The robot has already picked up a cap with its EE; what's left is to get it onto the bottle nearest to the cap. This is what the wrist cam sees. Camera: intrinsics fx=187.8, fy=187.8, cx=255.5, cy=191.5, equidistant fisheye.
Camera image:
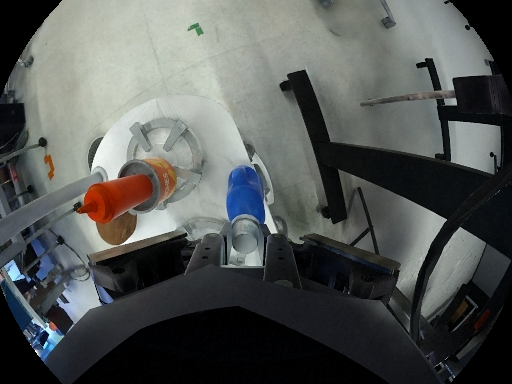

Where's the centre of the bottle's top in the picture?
x=245, y=215
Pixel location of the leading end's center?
x=245, y=227
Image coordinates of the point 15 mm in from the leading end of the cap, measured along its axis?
x=245, y=237
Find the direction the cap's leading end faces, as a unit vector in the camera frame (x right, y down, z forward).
[-0.03, -0.35, 0.93]
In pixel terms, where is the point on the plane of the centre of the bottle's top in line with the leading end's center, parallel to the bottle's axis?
x=245, y=215
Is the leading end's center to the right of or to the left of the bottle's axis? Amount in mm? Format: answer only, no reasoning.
0.1 mm left
